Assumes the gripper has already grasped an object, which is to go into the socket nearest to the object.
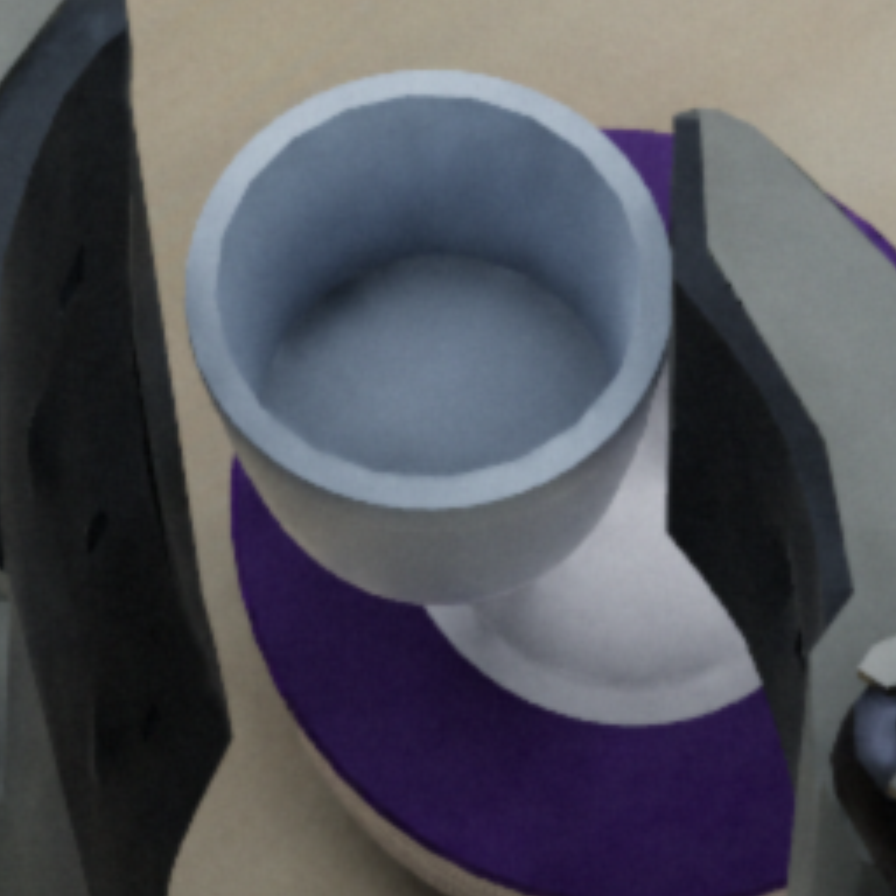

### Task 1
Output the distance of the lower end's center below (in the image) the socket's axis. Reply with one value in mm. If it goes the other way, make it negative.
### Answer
0.2
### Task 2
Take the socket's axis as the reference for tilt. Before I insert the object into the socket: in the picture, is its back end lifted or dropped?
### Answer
Lifted
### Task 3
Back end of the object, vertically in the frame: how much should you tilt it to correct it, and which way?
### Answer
7°, down
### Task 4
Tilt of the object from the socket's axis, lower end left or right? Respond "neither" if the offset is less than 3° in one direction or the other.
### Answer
neither
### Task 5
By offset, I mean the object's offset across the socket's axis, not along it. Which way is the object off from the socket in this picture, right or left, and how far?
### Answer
Left, 12.9 mm
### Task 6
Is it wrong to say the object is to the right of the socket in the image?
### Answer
Yes
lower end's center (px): (439, 431)
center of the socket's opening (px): (619, 484)
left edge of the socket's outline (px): (425, 488)
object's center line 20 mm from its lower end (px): (428, 295)
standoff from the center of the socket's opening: 15.5 mm
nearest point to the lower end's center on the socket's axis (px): (630, 424)
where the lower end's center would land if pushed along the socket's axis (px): (443, 491)
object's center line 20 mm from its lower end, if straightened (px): (431, 336)
